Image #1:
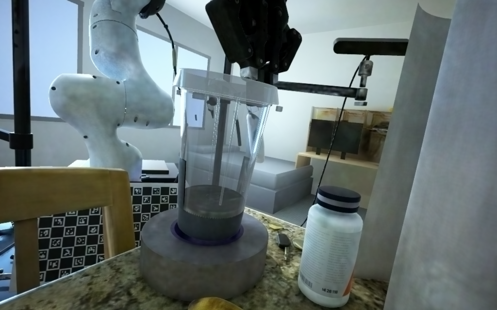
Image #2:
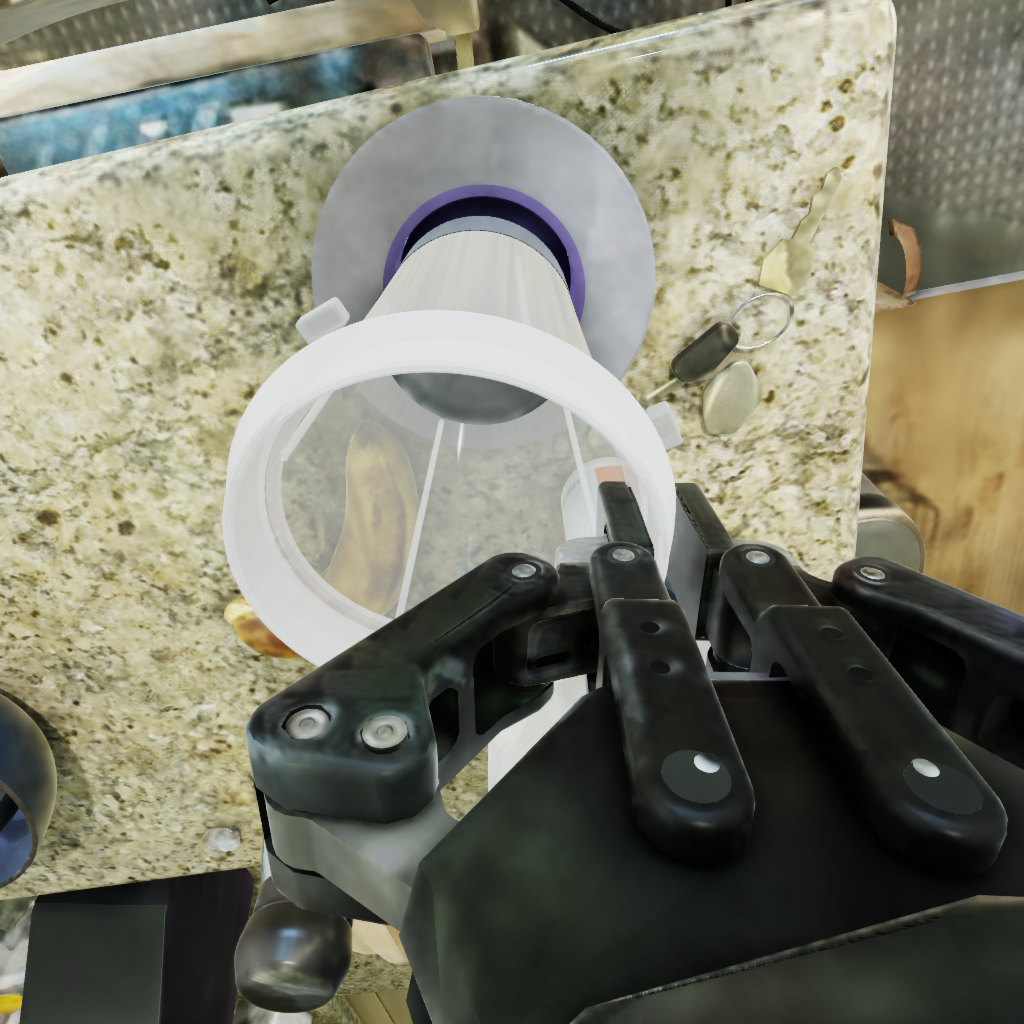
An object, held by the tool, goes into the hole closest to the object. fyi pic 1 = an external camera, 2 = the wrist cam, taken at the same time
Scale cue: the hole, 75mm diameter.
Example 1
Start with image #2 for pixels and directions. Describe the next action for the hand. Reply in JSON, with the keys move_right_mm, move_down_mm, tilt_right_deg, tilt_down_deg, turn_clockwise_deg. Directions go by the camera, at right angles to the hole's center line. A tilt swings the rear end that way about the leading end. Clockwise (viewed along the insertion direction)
{"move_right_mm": 1.0, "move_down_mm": -2.9, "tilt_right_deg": 1, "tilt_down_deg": -6, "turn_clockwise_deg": 0}
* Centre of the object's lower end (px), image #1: (209, 223)
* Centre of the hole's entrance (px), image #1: (208, 226)
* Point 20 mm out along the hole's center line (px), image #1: (209, 210)
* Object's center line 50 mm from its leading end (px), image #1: (215, 182)
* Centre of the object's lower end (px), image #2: (481, 306)
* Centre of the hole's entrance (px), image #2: (484, 295)
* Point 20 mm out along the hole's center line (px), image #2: (483, 308)
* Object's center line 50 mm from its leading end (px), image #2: (475, 358)
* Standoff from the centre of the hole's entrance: 6.2 mm
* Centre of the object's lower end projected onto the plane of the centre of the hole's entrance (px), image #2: (482, 302)
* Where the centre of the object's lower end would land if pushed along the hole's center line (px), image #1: (208, 228)
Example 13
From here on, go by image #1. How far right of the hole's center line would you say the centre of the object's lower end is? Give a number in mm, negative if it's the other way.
1.0
